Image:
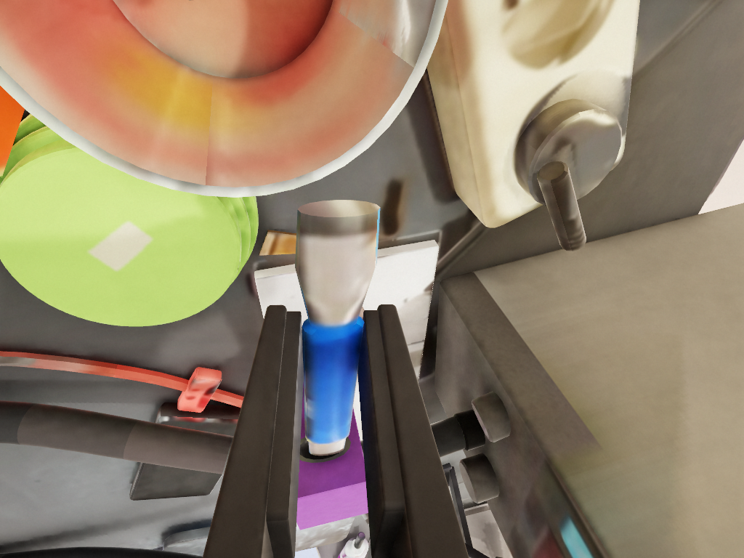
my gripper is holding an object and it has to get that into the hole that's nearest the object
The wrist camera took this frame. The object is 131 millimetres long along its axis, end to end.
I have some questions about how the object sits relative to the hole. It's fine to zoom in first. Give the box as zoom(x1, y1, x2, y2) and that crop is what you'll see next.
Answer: zoom(250, 340, 420, 510)
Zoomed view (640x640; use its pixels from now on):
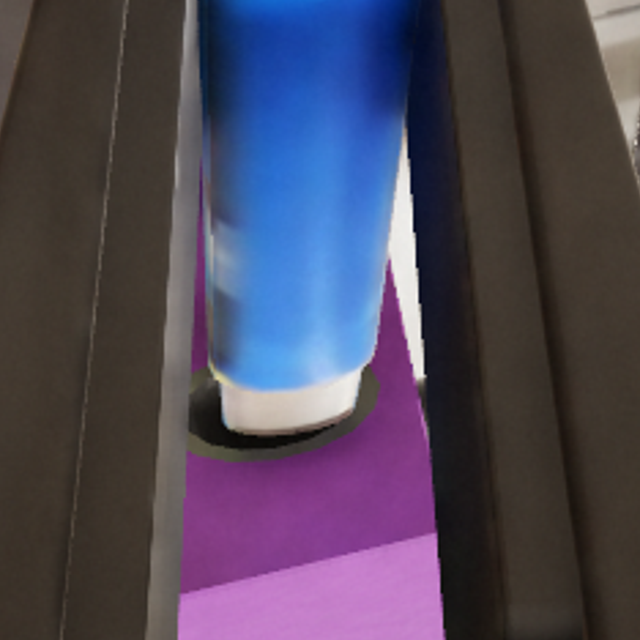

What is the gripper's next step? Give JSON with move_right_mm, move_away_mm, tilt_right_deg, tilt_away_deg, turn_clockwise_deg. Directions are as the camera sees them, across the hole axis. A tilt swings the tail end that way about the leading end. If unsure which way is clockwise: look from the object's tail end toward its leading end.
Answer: {"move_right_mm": -1.7, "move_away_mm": 3.1, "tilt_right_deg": -4, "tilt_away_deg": 13, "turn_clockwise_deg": 0}
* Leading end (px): (289, 413)
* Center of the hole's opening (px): (270, 401)
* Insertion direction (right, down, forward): [0.03, 0.75, 0.66]
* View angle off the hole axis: 28°
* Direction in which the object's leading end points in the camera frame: [-0.10, 0.60, 0.79]
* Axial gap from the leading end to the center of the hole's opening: 2.3 mm
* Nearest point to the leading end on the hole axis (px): (268, 391)
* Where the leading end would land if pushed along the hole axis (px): (291, 423)
